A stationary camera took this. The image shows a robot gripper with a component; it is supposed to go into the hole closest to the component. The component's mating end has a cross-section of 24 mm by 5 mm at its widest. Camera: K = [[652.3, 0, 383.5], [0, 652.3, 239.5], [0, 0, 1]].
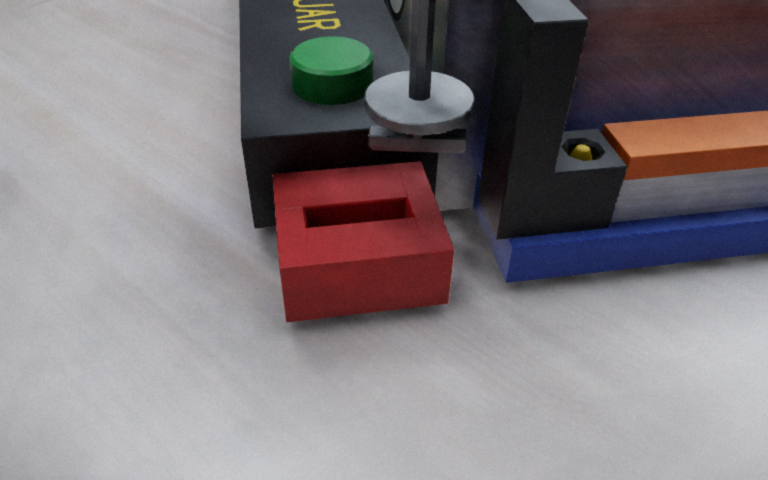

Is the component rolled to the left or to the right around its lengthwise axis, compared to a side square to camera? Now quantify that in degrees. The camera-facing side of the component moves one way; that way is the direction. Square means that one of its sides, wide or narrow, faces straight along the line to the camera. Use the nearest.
0 degrees

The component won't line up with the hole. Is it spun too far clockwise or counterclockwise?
It's spun 13° too far clockwise.

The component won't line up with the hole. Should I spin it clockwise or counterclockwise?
Spin it 13° counterclockwise.

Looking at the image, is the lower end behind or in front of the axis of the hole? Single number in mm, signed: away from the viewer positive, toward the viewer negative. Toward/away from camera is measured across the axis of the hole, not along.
+7.6

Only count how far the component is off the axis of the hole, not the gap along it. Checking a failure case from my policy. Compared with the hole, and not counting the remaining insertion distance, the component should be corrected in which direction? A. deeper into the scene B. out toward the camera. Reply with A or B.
B
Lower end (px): (416, 149)
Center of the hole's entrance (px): (358, 211)
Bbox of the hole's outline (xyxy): [304, 198, 412, 226]
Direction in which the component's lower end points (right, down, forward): [-0.01, 0.75, 0.66]
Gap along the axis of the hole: 14.5 mm
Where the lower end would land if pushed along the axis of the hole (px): (414, 195)
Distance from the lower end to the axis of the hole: 16.4 mm
